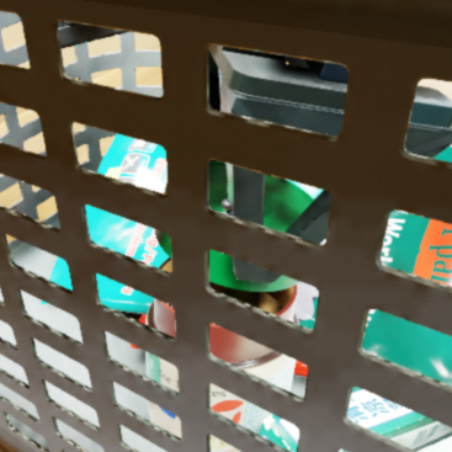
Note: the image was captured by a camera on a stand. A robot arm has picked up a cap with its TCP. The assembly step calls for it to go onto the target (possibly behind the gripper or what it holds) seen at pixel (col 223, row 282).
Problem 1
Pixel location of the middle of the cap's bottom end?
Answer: (231, 241)
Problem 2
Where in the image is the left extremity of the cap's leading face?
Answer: (154, 222)
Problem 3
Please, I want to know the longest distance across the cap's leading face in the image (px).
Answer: 161 px
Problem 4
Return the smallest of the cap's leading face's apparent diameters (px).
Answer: 82 px
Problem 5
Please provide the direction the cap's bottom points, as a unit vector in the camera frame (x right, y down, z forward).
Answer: [-0.14, 0.76, 0.63]
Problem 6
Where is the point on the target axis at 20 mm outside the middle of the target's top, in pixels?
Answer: (226, 242)
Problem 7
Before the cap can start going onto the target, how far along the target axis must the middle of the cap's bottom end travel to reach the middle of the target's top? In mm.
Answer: 11.6 mm
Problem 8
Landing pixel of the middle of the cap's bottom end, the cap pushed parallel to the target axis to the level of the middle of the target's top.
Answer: (229, 263)
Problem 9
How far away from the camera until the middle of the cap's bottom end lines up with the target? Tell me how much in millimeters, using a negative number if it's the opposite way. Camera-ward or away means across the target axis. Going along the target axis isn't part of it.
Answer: -13.8
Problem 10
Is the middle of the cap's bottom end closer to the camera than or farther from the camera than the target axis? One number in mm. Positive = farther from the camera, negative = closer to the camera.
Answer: 13.8
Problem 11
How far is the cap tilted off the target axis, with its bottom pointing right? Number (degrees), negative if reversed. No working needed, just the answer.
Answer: -13.1
